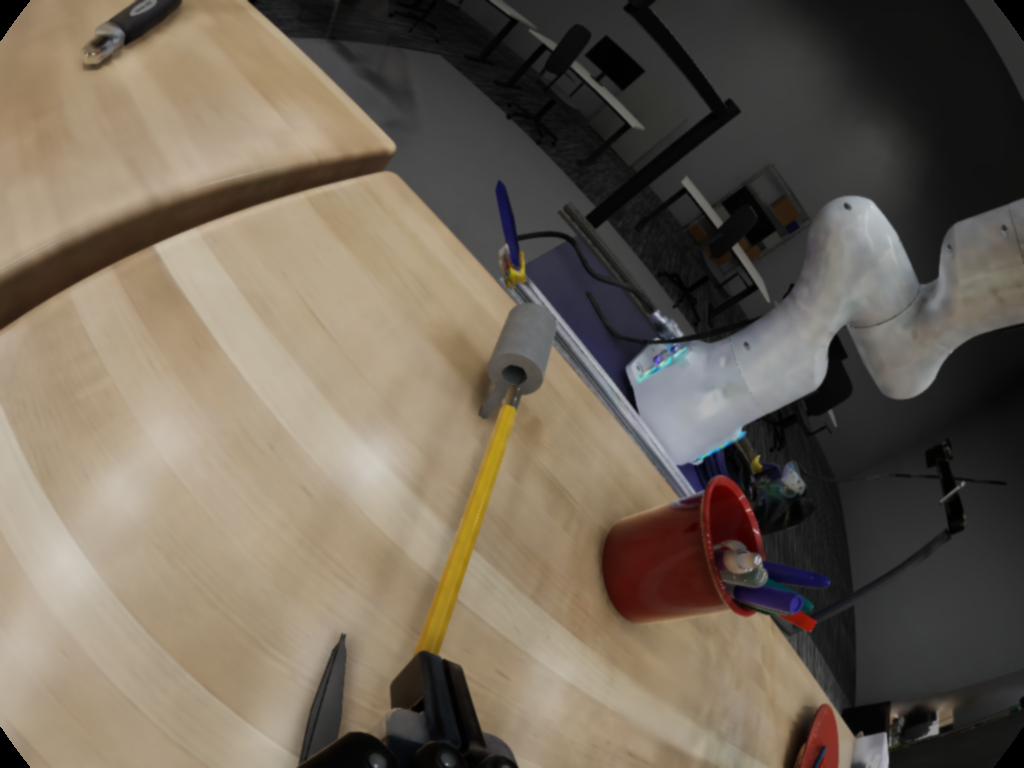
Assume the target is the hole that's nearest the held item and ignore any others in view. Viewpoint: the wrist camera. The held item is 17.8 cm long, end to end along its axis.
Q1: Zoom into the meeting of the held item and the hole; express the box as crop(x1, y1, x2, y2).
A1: crop(470, 350, 570, 450)
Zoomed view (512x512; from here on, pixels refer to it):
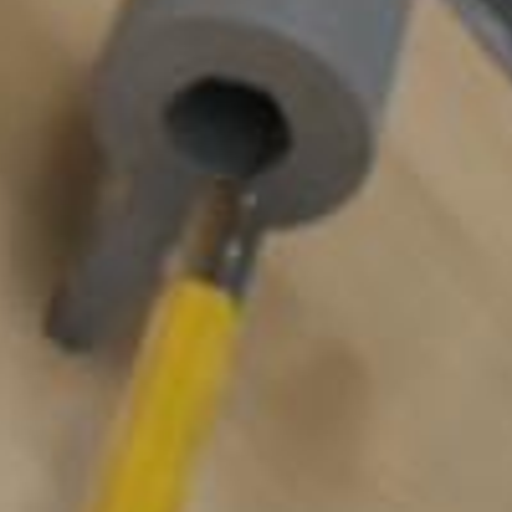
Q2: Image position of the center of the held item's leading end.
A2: [236, 198]
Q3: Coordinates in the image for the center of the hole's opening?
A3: [229, 128]
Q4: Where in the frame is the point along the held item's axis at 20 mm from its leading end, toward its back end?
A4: [185, 350]
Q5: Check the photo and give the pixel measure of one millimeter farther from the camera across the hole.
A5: 7.1
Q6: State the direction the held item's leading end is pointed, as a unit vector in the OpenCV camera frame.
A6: [0.23, -0.67, 0.71]
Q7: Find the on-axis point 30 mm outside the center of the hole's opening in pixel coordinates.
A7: [154, 351]
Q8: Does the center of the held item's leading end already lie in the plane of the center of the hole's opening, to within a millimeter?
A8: No
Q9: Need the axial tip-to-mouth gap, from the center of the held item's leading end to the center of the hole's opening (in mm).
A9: 11.0
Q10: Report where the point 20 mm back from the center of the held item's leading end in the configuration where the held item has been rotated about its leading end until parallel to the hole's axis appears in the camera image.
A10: [186, 354]
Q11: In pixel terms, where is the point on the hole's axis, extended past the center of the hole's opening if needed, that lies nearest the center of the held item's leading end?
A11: [203, 205]
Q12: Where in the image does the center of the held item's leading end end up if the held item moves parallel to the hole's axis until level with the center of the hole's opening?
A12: [260, 121]
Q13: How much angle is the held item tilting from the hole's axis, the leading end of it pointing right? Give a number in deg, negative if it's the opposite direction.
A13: 1
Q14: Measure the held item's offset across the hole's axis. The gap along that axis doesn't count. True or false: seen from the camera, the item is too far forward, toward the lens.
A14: True
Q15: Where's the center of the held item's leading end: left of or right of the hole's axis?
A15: Right
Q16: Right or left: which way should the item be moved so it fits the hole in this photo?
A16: left
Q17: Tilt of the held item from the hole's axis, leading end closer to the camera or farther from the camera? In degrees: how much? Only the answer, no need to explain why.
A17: 1° farther
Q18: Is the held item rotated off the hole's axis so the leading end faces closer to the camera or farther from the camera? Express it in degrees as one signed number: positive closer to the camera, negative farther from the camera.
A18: -1
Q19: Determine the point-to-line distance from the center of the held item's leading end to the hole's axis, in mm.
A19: 3.6
